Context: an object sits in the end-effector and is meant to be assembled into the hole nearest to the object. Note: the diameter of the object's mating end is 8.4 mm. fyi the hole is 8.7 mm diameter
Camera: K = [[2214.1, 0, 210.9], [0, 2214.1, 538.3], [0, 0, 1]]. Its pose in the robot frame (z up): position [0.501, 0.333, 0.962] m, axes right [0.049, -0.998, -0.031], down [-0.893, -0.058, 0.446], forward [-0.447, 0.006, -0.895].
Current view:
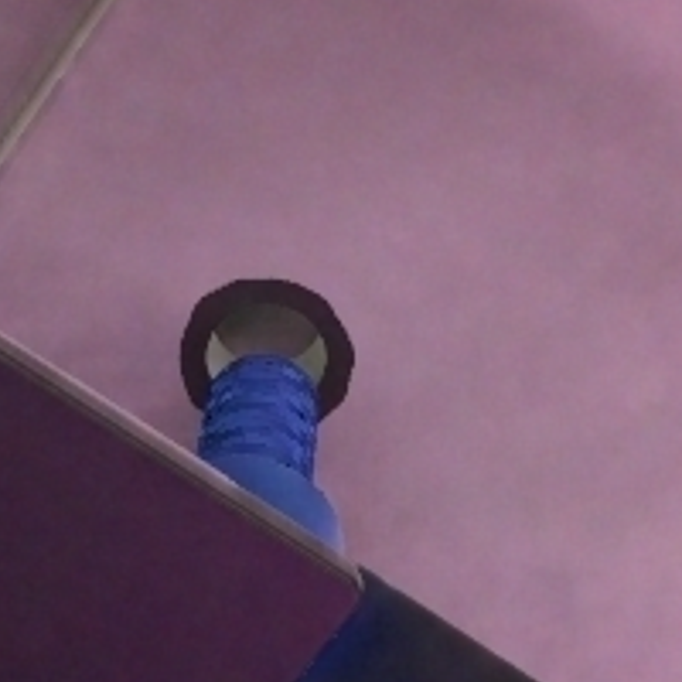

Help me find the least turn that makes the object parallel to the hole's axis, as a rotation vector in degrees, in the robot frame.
[2, 4, 0]

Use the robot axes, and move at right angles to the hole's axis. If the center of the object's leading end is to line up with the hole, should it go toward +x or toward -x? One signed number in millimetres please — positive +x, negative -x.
3

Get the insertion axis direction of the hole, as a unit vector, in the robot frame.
[0.00, 0.00, -1.00]

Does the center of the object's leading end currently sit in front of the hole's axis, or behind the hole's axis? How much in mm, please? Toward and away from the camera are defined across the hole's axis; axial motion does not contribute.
3 mm behind

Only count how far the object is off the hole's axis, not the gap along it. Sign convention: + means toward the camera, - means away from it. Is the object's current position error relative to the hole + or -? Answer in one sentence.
The error is -.
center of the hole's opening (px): (266, 360)
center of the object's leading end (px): (262, 403)
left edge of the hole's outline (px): (205, 358)
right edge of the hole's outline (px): (326, 361)
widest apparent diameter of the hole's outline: 120 px
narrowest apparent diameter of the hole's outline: 111 px
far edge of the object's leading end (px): (261, 454)
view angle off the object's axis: 27.4 deg
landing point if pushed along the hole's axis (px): (262, 398)
